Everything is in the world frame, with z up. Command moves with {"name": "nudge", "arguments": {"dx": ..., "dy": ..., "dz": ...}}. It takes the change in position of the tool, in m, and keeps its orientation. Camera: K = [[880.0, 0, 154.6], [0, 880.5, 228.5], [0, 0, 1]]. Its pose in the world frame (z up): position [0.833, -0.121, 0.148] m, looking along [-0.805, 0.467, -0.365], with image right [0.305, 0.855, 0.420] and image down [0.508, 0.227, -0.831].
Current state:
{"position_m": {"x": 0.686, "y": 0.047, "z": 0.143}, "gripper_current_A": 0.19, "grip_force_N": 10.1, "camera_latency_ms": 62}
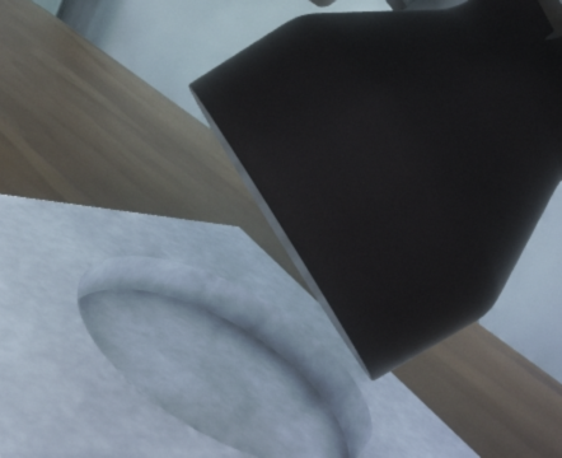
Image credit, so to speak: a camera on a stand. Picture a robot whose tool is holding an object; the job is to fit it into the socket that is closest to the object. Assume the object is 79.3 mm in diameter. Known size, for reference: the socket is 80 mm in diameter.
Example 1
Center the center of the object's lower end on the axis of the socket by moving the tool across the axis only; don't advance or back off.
{"name": "nudge", "arguments": {"dx": 0.001, "dy": 0.004, "dz": 0.000}}
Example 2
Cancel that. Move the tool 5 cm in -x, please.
{"name": "nudge", "arguments": {"dx": -0.050, "dy": 0.000, "dz": 0.000}}
